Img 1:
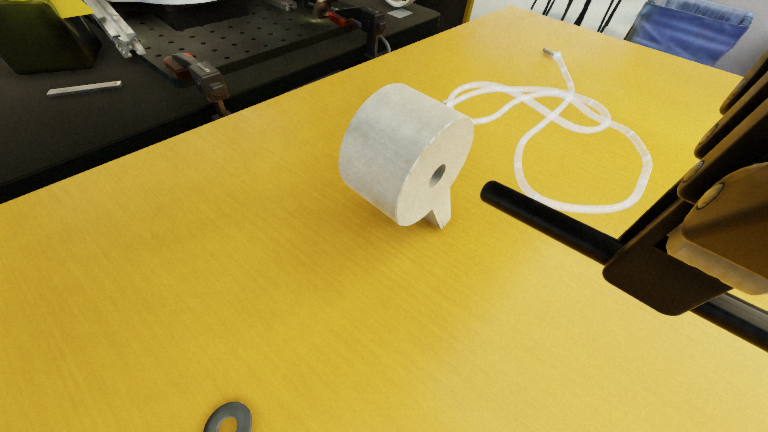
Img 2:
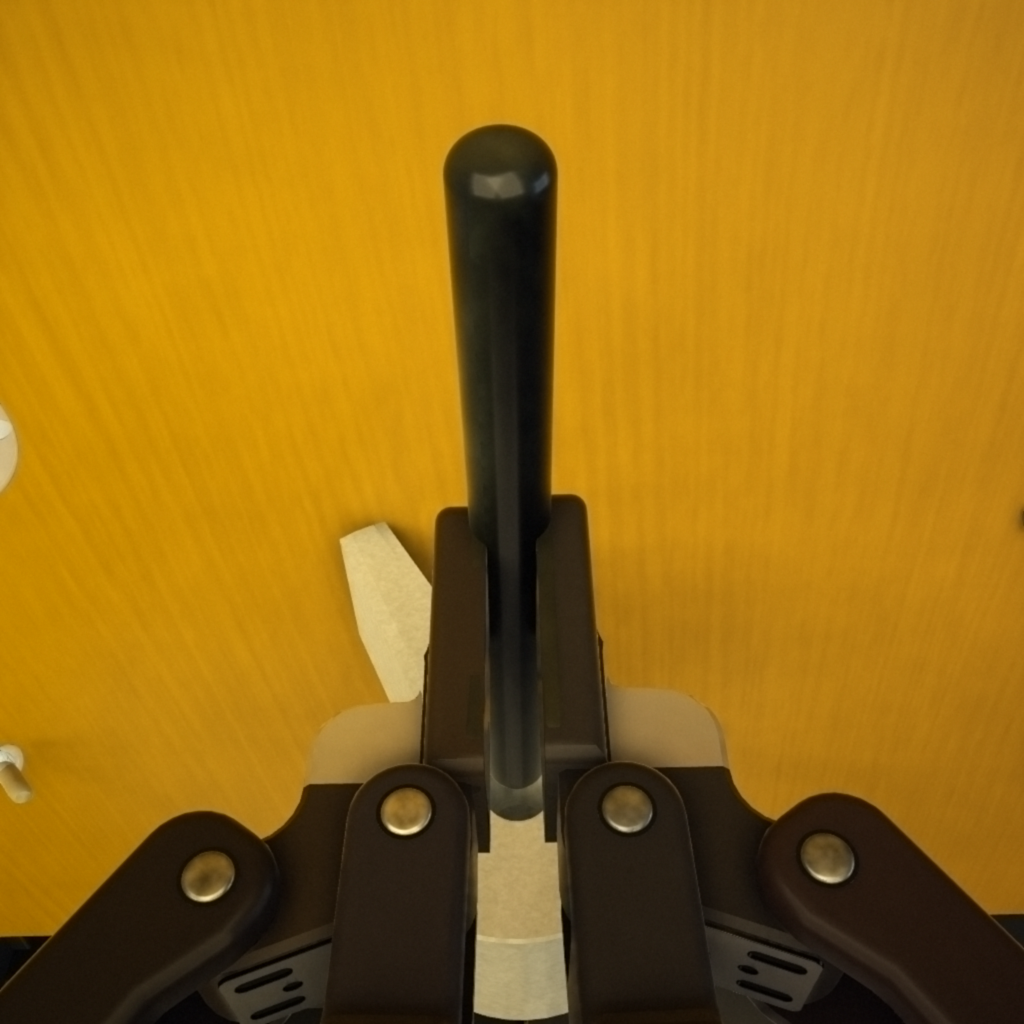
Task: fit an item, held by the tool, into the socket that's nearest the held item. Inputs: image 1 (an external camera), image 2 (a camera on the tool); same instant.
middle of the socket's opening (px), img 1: (437, 176)
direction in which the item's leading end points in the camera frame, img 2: [0.01, 0.61, 0.79]

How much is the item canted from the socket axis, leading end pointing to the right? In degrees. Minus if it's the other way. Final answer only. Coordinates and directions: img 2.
-1
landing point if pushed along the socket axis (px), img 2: (519, 831)
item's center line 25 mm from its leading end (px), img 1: (541, 217)
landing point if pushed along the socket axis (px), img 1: (440, 162)
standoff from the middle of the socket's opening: 23 mm
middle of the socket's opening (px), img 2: (517, 790)

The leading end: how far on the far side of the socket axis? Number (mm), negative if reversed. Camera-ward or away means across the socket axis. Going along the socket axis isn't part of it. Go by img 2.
-9

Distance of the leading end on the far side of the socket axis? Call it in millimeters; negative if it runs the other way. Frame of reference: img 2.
-9
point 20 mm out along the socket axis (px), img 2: (514, 733)
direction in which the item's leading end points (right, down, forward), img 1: [-0.72, -0.49, 0.48]
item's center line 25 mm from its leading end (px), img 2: (514, 698)
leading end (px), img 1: (483, 188)
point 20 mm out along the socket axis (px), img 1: (472, 198)

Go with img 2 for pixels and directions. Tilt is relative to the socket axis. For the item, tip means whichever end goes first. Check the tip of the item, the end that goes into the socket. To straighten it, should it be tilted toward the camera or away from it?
Toward the camera

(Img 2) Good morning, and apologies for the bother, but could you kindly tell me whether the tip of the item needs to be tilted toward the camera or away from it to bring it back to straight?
Toward
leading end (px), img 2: (516, 767)

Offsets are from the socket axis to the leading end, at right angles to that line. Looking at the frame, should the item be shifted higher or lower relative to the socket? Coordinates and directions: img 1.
Lower

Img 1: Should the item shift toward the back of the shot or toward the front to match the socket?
Toward the back

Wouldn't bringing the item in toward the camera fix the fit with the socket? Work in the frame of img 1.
No
